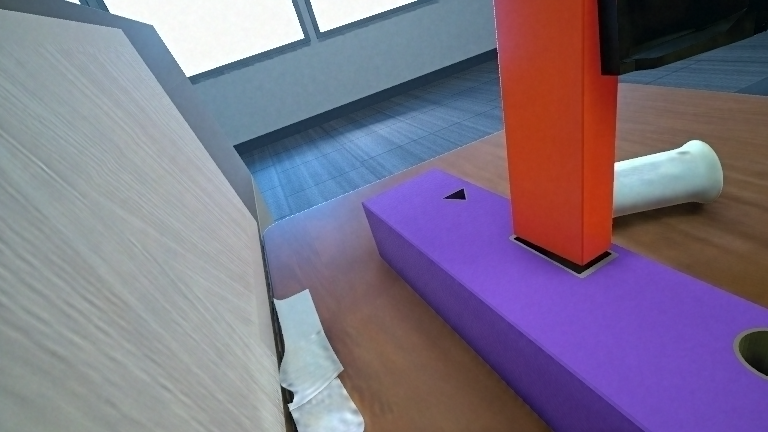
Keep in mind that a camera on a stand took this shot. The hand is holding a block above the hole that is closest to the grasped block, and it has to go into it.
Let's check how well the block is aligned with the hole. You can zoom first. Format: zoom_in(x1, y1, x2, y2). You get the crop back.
zoom_in(338, 0, 768, 430)
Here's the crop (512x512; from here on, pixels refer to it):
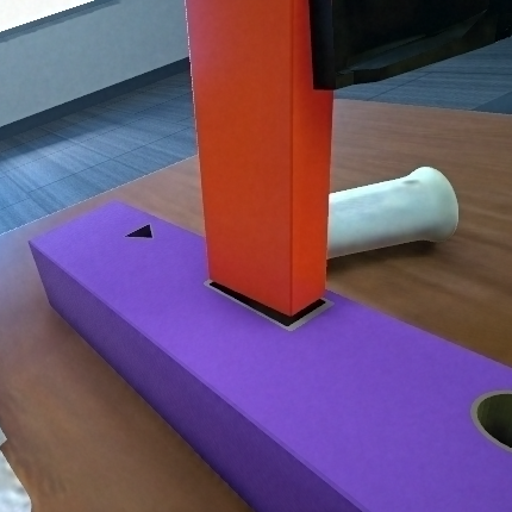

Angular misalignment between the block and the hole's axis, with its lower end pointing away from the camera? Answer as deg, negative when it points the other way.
-3

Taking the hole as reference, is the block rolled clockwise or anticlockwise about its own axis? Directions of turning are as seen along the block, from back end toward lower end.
Anticlockwise

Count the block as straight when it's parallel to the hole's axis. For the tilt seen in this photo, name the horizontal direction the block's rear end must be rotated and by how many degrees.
Left, 3°

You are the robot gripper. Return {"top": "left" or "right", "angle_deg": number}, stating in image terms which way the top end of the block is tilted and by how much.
{"top": "right", "angle_deg": 3}

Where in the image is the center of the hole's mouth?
[263, 292]

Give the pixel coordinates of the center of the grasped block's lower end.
[263, 287]

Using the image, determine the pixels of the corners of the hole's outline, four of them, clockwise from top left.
[208, 284], [243, 264], [327, 301], [287, 327]

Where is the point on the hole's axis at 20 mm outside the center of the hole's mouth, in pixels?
[257, 230]

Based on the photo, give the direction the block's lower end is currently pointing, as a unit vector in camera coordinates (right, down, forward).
[0.22, 0.87, 0.44]

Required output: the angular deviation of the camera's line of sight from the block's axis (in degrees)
57°

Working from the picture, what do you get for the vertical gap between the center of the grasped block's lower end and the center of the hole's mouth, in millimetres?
2 mm

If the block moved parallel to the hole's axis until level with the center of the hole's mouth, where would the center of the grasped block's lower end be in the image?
[263, 292]

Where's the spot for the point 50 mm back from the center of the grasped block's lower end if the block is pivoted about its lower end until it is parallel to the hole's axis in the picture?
[247, 111]

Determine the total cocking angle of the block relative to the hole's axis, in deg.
4°
